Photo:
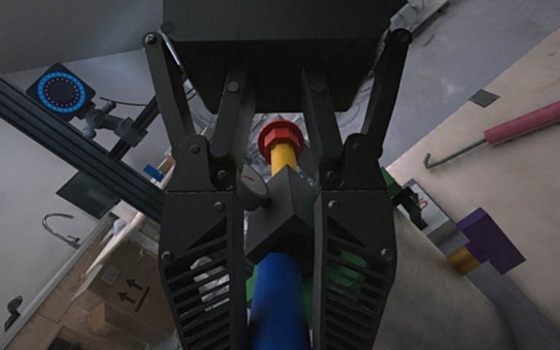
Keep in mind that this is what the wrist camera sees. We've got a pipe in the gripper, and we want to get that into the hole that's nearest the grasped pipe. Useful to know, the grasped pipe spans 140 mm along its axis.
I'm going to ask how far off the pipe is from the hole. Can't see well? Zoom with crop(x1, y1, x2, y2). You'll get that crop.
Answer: crop(180, 160, 360, 340)
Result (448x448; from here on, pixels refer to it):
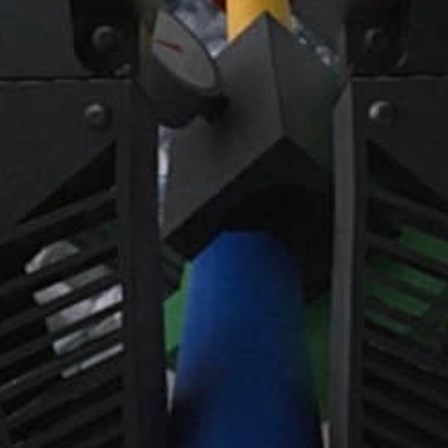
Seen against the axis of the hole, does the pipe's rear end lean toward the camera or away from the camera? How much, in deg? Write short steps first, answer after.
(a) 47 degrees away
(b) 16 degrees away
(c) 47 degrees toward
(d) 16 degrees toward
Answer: If it were straight, the pipe would be seen about 43° from end-on
It's seen about 27° from end-on
Its rear end leans 43 - 27 = 16° toward the camera, so its leading end points away from the camera
=> d
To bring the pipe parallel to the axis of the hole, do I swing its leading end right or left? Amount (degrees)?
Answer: Left, 1 degree
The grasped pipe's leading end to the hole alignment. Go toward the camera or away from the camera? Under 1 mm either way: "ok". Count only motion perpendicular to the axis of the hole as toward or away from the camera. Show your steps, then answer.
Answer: Leading end at [245, 277], hole at [282, 238]
Gap along the axis ≈ 7.1 mm
Pushed straight in, it lands at [244, 254]
Its miss has a component of 13.8 px away from the camera
Scale that way ≈ 3.56 px/mm
Offset = 13.8 / 3.56 = 3.9 mm
=> Toward
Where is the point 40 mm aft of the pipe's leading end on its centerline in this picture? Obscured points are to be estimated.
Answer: [244, 395]
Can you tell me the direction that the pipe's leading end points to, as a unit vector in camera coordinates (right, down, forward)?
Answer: [0.00, -0.16, 0.99]
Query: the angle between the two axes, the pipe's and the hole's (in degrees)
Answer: 16 degrees
